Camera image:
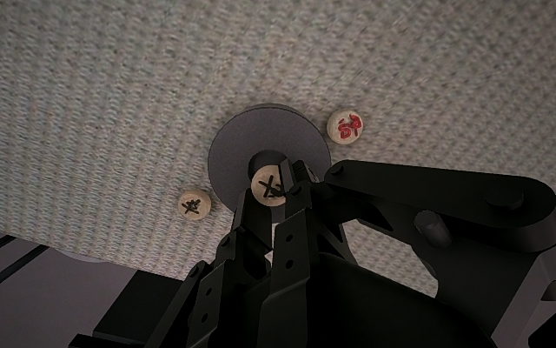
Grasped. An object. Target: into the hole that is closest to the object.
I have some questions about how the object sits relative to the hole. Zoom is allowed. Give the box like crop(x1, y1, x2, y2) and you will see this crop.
crop(220, 130, 320, 230)
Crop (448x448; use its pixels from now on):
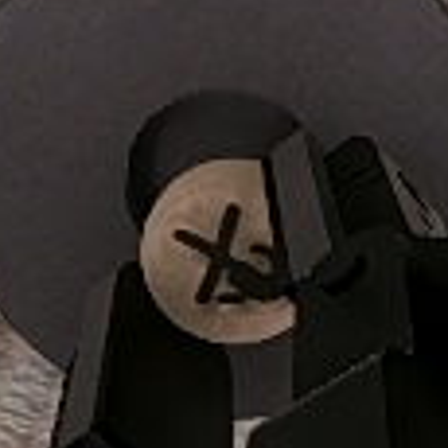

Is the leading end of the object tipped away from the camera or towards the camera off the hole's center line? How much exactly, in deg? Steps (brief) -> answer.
If it were straight, the object would be seen about 23° from end-on
It's seen about 27° from end-on
Its tail end leans 27 - 23 = 4° away from the camera, so its leading end points towards the camera
Answer: 4° towards

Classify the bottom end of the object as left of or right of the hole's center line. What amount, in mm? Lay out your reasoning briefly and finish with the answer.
Leading end at [234, 233], hole at [223, 185]
Gap along the axis ≈ 11.5 mm
Pushed straight in, it lands at [235, 203]
Its miss has a component of 12.2 px right
Scale that way ≈ 6.68 px/mm
Offset = 12.2 / 6.68 = 1.8 mm
Answer: 1.8 mm right

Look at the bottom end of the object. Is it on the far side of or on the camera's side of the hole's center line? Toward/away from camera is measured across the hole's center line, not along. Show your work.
Leading end at [234, 233], hole at [223, 185]
Gap along the axis ≈ 11.5 mm
Pushed straight in, it lands at [235, 203]
Its miss has a component of 16.6 px away from the camera
Scale that way ≈ 6.23 px/mm
Offset = 16.6 / 6.23 = 2.7 mm
Answer: Far side

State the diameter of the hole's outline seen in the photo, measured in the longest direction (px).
200

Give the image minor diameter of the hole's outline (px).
186

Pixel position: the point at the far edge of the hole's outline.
[219, 276]

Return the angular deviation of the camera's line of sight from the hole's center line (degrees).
21
